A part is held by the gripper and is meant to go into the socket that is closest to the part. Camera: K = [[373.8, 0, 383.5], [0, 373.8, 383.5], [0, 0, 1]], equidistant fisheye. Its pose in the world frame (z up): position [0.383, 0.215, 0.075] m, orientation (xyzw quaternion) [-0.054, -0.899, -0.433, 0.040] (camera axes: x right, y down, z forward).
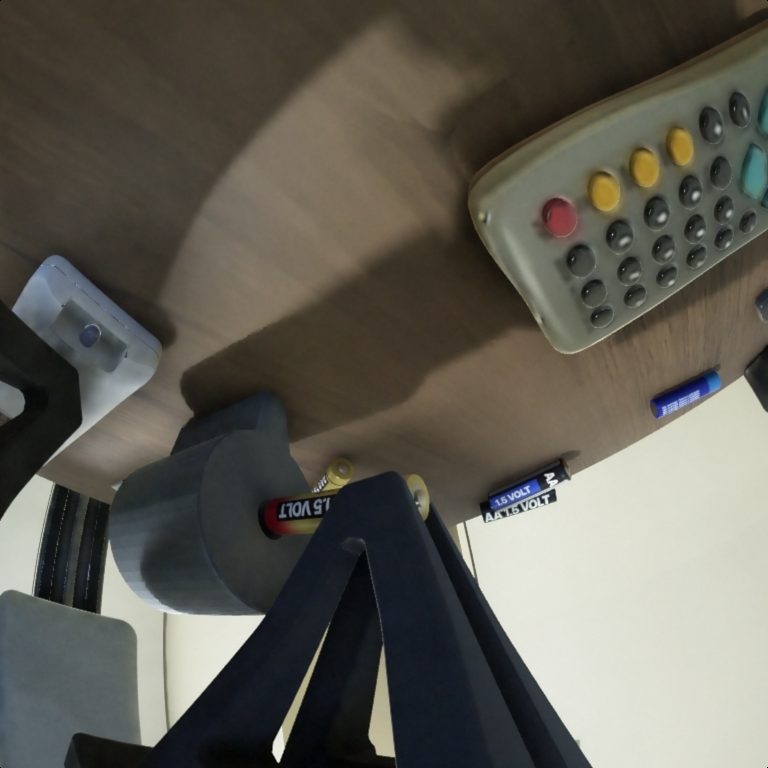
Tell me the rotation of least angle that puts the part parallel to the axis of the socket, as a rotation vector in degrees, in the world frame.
[3, -9, -10]
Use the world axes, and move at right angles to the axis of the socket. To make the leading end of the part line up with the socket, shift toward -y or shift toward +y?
-y
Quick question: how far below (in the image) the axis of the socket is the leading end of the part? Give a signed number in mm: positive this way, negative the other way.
-0.4
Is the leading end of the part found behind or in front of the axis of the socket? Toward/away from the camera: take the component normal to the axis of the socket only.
Behind
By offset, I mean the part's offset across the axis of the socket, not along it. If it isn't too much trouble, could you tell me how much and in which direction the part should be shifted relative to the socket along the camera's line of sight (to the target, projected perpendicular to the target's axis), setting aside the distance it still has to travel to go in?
1.9 mm toward the camera
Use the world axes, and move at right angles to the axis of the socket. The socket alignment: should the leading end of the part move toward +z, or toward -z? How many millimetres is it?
+z, 1.2 mm
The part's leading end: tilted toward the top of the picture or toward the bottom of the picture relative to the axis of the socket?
Up
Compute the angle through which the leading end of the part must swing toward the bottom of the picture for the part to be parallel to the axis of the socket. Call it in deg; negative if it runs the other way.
+5
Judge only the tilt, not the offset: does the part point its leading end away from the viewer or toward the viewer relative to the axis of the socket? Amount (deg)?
Away, 13 degrees
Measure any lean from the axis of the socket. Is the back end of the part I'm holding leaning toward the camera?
Yes.
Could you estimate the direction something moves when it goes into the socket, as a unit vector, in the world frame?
[0.94, 0.35, 0.00]
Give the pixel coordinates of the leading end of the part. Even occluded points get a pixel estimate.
(278, 516)
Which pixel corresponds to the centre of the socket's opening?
(271, 519)
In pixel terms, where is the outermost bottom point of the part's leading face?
(282, 534)
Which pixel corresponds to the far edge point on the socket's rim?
(283, 516)
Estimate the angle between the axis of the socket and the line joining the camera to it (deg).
53 degrees
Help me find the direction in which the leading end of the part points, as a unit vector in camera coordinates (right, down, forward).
[-0.83, 0.29, 0.48]
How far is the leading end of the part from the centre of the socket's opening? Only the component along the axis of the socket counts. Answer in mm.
1.0 mm
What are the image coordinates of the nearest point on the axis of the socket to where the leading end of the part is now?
(274, 518)
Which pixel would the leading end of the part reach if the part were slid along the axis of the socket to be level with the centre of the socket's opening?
(275, 517)
